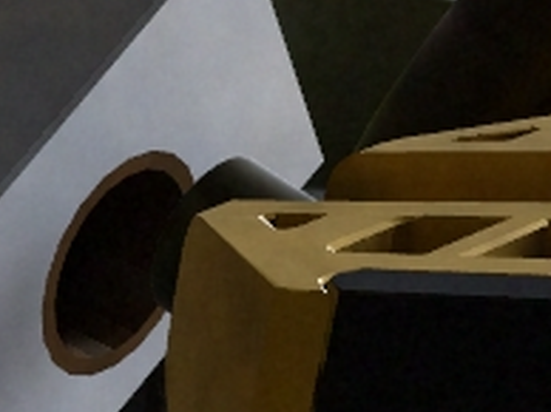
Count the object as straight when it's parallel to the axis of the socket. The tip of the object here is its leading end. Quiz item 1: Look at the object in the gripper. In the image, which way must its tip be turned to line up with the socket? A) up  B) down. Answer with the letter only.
B
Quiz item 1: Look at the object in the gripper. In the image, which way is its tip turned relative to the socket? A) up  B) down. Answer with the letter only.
A
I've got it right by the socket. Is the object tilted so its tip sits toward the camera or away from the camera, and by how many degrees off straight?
Tip toward the camera, 3°
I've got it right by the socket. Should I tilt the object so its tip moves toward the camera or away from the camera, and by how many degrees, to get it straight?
Tip away from the camera, 3°
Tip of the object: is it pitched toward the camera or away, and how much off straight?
Toward, 3°
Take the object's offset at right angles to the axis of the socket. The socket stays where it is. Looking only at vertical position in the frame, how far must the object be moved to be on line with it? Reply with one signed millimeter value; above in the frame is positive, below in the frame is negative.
-5.2 mm
